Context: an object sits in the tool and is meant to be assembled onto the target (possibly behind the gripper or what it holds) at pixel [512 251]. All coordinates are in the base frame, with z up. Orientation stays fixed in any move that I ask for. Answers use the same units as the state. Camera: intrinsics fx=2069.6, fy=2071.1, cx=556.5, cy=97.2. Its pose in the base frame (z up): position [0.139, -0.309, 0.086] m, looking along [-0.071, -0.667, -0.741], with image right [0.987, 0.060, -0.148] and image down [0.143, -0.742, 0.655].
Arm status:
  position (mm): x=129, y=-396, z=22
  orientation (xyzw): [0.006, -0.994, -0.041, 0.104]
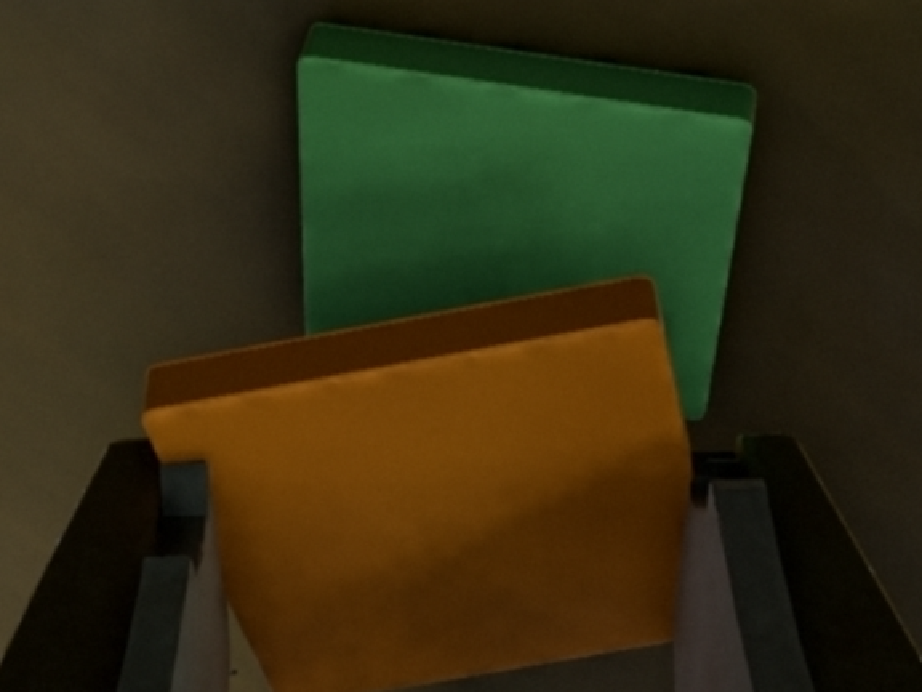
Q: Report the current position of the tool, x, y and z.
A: x=129, y=-396, z=22

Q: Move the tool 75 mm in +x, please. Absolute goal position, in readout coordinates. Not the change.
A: x=204, y=-396, z=22
